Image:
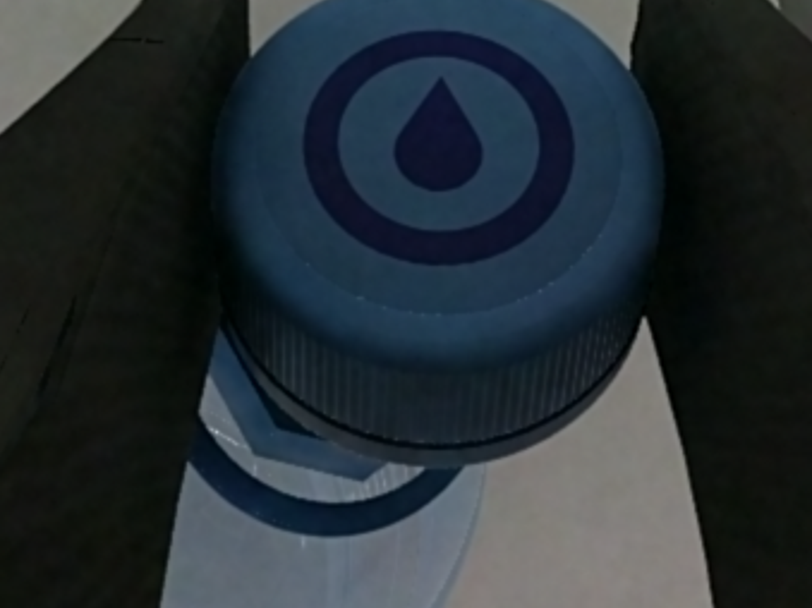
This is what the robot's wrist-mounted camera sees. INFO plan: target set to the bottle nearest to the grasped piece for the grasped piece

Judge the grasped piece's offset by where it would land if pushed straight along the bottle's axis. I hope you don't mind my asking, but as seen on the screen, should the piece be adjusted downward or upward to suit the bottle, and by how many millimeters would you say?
Upward, 3.3 mm
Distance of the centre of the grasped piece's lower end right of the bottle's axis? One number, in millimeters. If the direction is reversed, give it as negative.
-0.2
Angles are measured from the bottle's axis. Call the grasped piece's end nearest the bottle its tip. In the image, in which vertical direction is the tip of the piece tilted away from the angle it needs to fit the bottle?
Down
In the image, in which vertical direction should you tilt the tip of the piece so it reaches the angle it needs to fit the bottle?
Up
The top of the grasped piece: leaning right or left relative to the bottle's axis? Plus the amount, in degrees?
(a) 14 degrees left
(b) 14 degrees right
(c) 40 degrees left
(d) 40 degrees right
a
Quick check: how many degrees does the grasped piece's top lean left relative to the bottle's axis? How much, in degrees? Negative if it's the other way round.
+14
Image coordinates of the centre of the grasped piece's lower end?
[433, 245]
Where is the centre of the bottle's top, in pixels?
[361, 294]
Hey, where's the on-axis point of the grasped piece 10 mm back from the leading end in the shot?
[437, 167]
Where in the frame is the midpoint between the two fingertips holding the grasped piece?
[435, 69]
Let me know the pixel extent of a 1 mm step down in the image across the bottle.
12.0
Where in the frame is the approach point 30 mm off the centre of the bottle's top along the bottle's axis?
[464, 166]
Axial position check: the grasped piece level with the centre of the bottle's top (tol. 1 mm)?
No
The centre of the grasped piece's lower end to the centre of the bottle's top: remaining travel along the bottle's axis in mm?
22.9 mm
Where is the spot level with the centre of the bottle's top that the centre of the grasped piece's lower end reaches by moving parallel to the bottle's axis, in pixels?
[357, 334]
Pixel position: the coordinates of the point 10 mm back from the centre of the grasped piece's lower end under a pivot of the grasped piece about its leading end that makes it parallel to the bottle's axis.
[475, 197]
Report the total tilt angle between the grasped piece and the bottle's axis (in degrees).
19 degrees
